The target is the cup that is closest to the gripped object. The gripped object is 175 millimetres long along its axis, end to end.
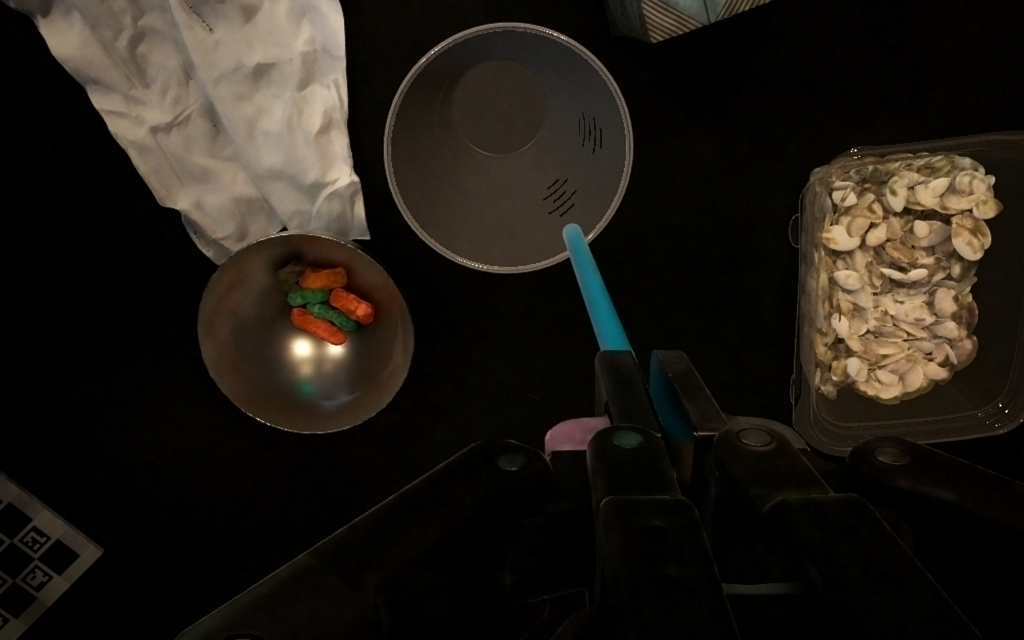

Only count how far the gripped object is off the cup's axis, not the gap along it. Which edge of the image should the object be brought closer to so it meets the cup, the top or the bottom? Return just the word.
top
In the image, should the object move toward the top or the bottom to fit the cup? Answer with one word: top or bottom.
top
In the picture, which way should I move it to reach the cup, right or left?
left
